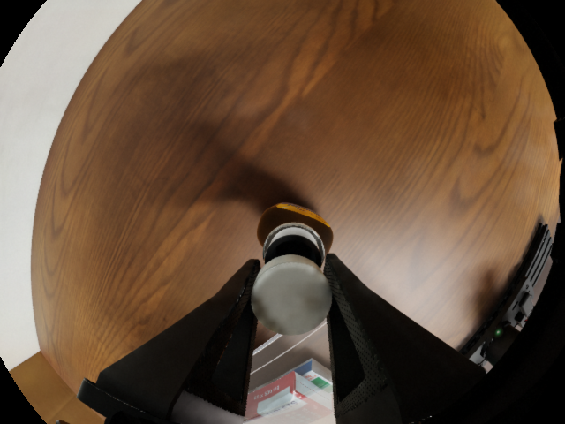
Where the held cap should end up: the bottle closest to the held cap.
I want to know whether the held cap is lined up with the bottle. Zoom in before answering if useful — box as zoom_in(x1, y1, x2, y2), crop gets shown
zoom_in(200, 210, 350, 360)
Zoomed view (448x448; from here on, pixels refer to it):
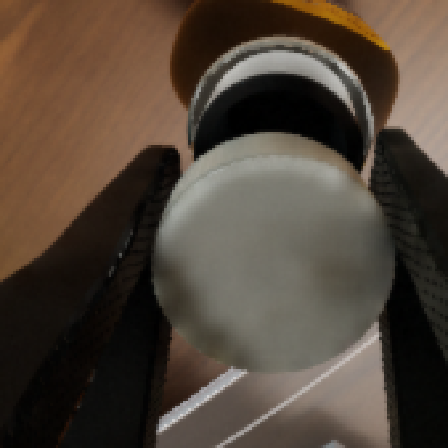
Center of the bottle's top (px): (277, 157)
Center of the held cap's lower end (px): (271, 237)
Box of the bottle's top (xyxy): [191, 73, 363, 234]
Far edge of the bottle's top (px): (270, 235)
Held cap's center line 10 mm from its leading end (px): (273, 262)
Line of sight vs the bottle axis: 19°
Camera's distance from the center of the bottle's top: 9.4 cm
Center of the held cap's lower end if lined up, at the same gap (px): (276, 168)
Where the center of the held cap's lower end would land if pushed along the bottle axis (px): (272, 223)

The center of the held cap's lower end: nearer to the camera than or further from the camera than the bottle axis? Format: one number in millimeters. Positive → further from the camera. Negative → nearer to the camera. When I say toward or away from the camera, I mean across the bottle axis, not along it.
+10.6

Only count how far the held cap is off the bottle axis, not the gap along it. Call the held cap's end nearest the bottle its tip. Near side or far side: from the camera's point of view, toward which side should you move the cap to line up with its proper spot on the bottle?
Near side

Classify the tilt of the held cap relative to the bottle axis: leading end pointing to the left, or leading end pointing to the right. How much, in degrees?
3° left

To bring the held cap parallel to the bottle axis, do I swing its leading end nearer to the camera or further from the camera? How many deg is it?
8° nearer
